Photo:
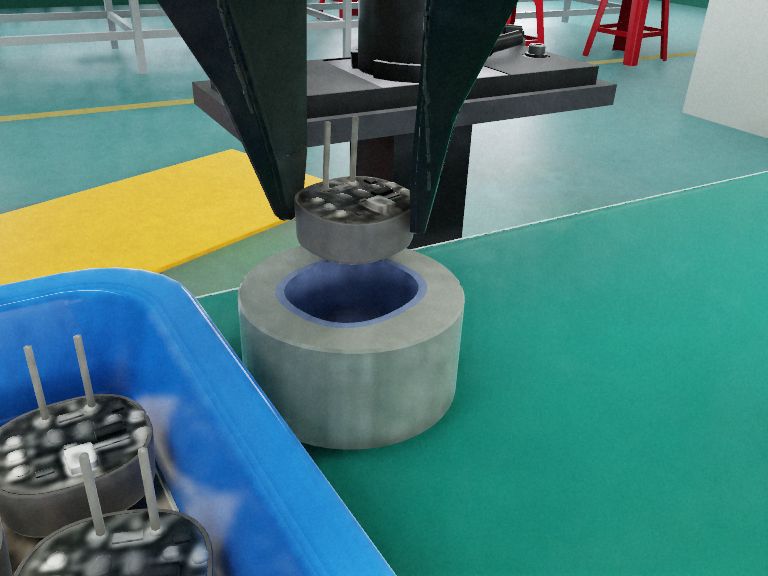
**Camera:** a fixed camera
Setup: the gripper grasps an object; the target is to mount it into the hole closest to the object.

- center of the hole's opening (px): (352, 287)
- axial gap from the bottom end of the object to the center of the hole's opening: 6.1 mm

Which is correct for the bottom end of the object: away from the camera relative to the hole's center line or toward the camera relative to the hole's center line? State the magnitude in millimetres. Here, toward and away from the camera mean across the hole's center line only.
away, 11.9 mm

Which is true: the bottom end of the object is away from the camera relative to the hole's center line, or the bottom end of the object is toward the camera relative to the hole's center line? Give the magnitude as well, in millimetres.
away, 11.9 mm

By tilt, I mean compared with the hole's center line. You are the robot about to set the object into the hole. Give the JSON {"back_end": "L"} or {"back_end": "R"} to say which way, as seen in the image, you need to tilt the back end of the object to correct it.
{"back_end": "L"}

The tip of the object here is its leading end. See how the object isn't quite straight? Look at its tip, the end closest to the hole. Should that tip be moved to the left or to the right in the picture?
Right
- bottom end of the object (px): (355, 239)

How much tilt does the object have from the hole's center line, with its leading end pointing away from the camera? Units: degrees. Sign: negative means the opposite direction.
1
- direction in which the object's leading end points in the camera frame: [-0.07, 0.86, 0.50]

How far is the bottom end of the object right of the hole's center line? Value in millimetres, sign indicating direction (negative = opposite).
0.5
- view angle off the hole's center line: 61 degrees
